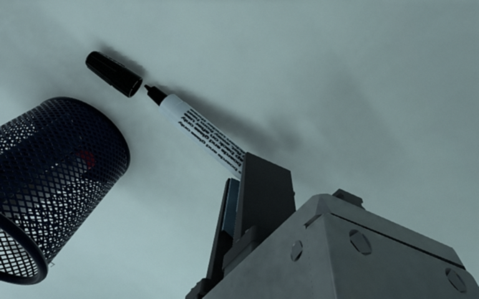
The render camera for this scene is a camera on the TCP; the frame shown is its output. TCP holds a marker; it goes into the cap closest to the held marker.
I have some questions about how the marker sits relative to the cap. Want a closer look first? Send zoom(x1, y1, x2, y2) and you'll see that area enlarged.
zoom(90, 30, 190, 130)
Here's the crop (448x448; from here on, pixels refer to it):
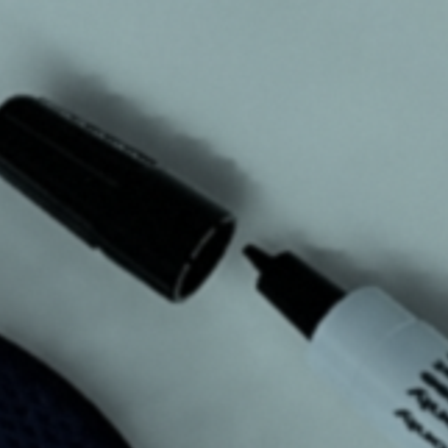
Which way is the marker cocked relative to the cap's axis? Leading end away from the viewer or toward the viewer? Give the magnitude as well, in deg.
17 degrees away
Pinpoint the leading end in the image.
(247, 249)
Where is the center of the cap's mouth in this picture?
(206, 259)
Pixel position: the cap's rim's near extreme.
(195, 253)
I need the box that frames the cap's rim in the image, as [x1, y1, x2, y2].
[178, 220, 233, 298]
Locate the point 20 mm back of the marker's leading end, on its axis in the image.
(345, 329)
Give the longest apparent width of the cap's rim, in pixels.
93
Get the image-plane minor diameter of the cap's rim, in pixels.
24
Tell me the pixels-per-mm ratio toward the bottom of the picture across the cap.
6.8
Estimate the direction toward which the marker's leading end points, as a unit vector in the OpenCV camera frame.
[-0.77, -0.63, 0.12]
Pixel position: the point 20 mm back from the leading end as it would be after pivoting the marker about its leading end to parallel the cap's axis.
(361, 325)
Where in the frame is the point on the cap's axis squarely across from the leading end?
(223, 270)
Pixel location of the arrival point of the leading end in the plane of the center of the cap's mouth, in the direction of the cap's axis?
(231, 238)
